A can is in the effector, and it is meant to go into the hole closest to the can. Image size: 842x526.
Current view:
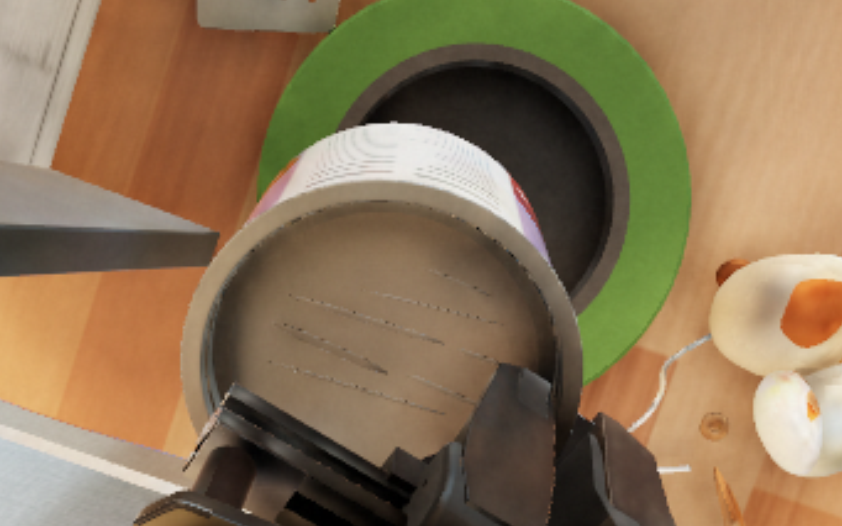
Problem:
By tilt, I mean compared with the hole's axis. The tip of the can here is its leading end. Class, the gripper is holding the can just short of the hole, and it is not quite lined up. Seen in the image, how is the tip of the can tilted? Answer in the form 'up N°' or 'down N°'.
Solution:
up 16°
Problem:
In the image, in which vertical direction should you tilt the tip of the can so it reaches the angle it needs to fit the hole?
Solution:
Down
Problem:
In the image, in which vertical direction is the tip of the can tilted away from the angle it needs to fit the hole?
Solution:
Up
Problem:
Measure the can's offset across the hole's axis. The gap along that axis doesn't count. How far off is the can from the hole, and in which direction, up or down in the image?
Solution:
15.8 mm down
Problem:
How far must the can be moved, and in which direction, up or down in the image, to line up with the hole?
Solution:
15.8 mm up
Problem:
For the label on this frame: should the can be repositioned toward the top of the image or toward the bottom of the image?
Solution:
Top
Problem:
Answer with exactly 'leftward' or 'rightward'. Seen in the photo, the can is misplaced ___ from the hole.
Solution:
leftward
